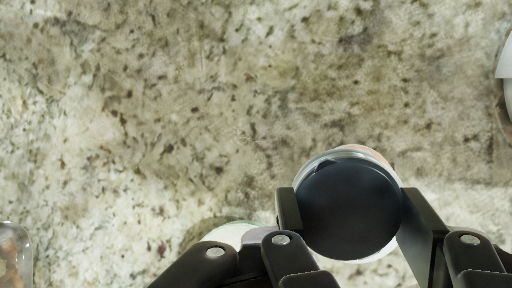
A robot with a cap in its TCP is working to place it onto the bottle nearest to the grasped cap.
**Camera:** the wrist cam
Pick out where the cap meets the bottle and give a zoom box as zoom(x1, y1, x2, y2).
zoom(240, 70, 450, 280)
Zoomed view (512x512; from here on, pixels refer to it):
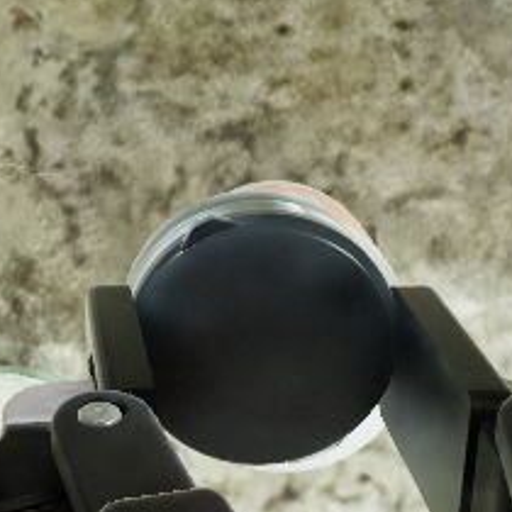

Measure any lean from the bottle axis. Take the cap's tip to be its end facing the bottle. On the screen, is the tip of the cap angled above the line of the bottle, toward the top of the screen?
Yes

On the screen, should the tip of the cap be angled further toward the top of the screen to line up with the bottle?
No

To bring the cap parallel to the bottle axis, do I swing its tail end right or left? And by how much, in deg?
Left, 10°

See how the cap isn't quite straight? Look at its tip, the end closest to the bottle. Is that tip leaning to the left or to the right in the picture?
Left

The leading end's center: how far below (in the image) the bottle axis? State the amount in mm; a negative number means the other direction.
-12.2

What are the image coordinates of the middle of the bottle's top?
(276, 371)

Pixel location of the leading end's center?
(248, 310)

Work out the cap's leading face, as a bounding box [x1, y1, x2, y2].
[121, 188, 377, 425]

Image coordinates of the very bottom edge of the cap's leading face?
(243, 425)

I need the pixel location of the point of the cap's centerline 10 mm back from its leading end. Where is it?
(259, 336)

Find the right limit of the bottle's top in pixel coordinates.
(375, 377)

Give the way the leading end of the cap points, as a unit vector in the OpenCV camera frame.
[0.03, -0.27, 0.96]

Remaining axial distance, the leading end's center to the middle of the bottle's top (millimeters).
Can't tell exactly from nearly end-on: roughly 7 to 27 mm. A look from the side would settle it.

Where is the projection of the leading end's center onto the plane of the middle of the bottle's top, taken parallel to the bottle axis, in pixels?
(250, 299)
